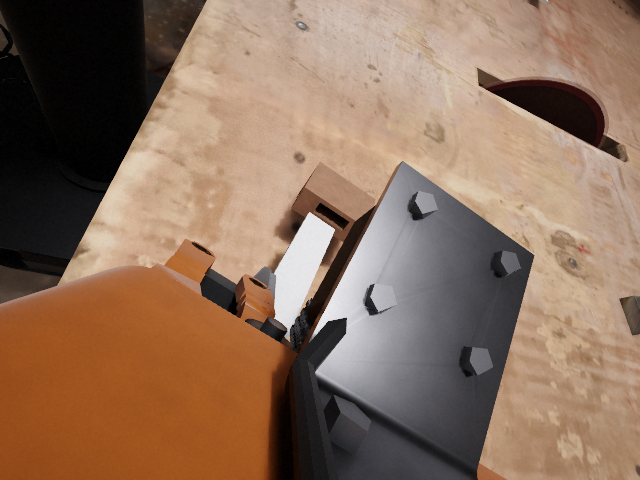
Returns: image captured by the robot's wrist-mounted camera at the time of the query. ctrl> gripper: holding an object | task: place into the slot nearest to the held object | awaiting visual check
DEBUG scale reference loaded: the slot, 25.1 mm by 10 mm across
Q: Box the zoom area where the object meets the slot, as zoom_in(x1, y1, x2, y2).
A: zoom_in(270, 130, 440, 300)
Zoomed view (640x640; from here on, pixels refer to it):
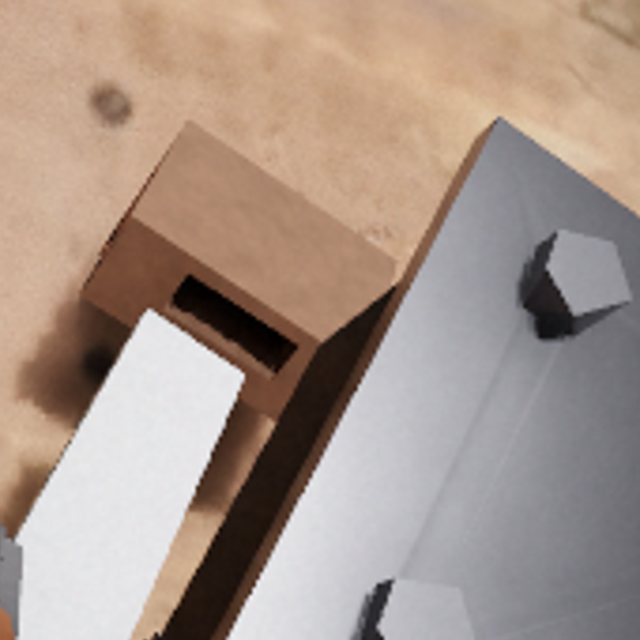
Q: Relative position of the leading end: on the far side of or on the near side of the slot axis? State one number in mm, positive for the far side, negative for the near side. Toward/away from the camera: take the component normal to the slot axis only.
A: -1.8
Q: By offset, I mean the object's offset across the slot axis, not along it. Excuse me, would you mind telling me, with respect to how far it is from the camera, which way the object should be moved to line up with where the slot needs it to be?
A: Farther from the camera
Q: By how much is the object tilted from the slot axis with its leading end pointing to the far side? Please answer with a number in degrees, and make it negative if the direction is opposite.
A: -3
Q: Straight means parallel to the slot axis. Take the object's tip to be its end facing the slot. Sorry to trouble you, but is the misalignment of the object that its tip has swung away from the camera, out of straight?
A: No
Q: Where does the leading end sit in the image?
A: (188, 352)
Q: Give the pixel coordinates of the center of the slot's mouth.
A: (230, 327)
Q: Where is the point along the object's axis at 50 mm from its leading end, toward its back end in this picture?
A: (96, 534)
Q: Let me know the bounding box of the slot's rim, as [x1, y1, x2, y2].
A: [162, 273, 299, 380]
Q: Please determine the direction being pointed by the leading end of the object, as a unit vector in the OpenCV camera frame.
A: [0.28, -0.59, 0.76]
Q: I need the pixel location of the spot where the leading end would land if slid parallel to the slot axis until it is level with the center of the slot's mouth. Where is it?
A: (208, 309)
